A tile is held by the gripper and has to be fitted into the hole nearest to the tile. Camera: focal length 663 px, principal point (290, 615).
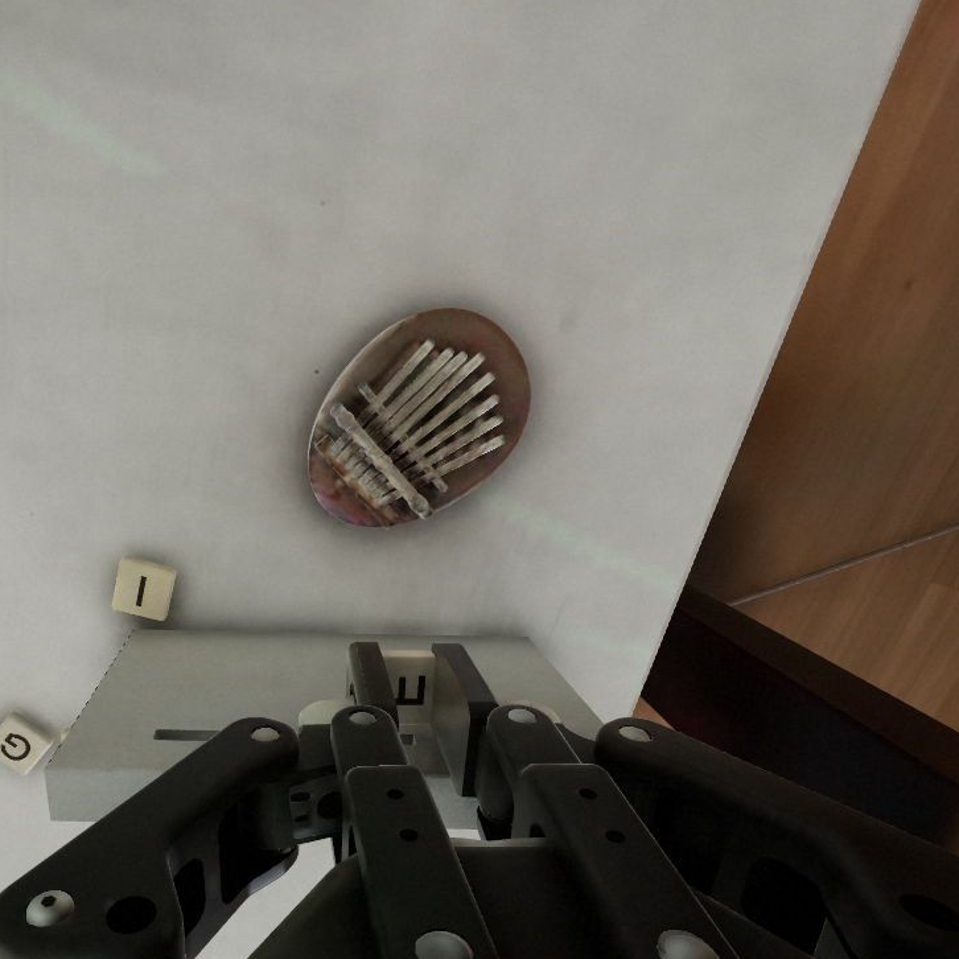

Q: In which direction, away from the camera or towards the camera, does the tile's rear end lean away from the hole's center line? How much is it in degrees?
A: Away, 1 degree
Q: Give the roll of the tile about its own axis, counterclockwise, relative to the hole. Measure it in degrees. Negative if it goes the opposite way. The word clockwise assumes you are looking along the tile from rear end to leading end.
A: 0
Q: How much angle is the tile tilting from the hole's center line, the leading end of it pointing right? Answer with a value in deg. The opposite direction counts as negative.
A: 1
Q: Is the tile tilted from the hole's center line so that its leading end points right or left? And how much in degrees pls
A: Right, 1 degree
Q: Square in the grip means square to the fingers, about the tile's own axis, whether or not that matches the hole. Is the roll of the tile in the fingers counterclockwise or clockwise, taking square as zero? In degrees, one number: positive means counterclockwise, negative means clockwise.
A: -1
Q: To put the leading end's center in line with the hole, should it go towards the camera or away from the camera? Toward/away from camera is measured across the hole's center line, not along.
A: Towards
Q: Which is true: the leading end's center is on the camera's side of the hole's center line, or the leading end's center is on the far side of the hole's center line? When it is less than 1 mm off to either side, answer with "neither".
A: Far side
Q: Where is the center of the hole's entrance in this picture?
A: (376, 738)
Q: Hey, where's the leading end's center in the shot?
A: (398, 721)
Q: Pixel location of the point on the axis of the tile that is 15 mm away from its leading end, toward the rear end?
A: (401, 668)
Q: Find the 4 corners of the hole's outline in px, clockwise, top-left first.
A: (337, 732), (413, 734), (417, 745), (339, 743)
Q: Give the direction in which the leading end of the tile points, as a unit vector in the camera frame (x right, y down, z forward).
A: [0.00, 0.95, 0.33]
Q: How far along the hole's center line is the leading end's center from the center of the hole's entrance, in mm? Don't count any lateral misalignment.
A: 3.4 mm
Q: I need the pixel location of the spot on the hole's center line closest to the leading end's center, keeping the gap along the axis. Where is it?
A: (377, 727)
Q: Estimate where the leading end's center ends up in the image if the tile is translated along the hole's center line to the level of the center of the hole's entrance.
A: (397, 733)
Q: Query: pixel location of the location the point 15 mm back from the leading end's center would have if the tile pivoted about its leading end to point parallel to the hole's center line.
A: (403, 669)
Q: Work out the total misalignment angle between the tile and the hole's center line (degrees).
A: 1 degree
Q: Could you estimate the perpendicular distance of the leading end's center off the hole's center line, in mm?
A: 6.5 mm
